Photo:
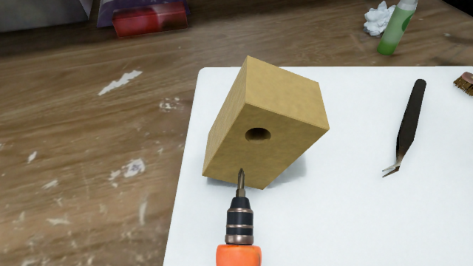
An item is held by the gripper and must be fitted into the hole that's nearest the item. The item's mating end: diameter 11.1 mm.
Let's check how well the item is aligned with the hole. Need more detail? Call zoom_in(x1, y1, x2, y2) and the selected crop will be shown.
zoom_in(120, 86, 300, 266)
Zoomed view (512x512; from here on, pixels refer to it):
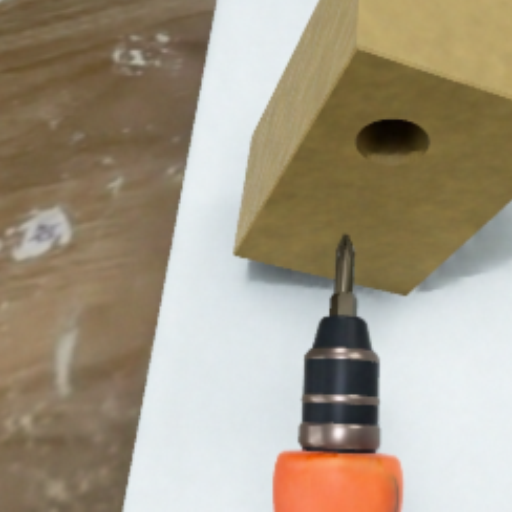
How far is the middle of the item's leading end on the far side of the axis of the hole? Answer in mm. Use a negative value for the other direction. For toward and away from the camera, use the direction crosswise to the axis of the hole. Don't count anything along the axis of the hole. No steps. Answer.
+6.7
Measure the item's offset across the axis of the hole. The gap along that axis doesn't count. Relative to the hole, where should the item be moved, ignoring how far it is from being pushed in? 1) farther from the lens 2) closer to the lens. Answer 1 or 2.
2
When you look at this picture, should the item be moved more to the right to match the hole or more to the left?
right
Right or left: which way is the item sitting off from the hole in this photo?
left
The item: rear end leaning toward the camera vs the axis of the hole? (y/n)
no
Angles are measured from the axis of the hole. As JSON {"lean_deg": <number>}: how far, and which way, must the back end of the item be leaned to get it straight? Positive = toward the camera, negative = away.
{"lean_deg": 17}
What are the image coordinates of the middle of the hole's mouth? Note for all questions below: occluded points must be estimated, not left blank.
(392, 142)
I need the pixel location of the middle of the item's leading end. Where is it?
(345, 234)
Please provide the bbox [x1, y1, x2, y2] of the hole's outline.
[355, 119, 429, 165]
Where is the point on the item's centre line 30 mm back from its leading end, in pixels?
(339, 444)
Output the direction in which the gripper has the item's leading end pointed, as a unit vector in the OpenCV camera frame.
[0.04, -0.92, 0.38]
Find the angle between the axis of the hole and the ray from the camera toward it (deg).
51°
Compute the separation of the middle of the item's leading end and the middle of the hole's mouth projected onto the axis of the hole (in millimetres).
13.2 mm
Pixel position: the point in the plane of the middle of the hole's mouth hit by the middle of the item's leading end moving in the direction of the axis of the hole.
(349, 166)
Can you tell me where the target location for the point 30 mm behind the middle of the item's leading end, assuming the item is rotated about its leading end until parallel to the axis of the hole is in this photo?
(336, 435)
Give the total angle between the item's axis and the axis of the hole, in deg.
17°
